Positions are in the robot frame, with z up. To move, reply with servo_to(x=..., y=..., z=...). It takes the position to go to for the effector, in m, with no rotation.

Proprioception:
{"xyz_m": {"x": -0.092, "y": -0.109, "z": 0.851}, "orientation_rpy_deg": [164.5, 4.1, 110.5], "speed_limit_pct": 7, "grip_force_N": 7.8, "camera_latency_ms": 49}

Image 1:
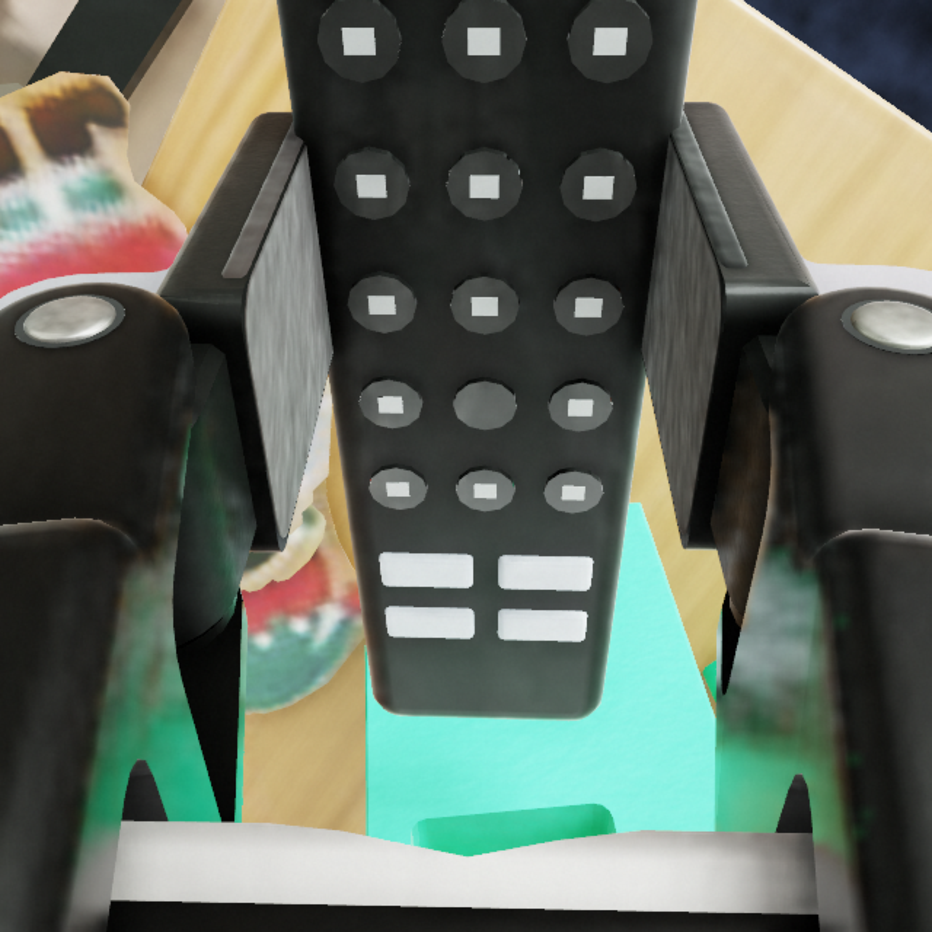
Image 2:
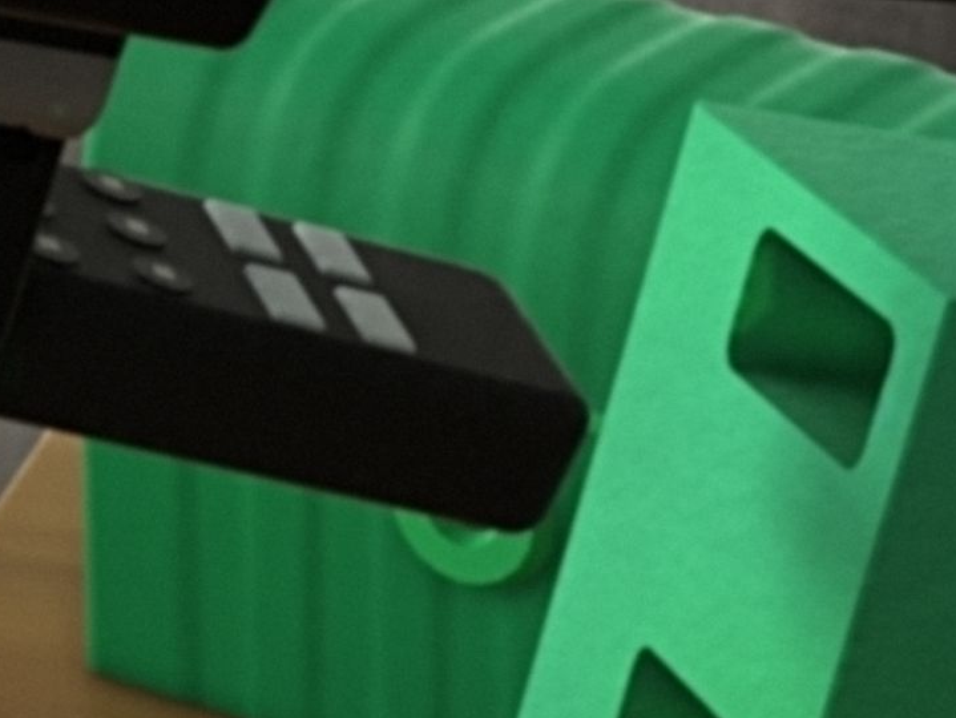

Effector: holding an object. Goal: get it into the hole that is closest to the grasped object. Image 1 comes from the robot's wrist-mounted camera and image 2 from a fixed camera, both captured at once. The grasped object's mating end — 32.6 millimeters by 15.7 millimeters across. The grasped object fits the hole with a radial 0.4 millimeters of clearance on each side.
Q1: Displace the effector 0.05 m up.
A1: servo_to(x=-0.092, y=-0.109, z=0.901)
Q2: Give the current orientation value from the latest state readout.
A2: [164.5, 4.1, 110.5]
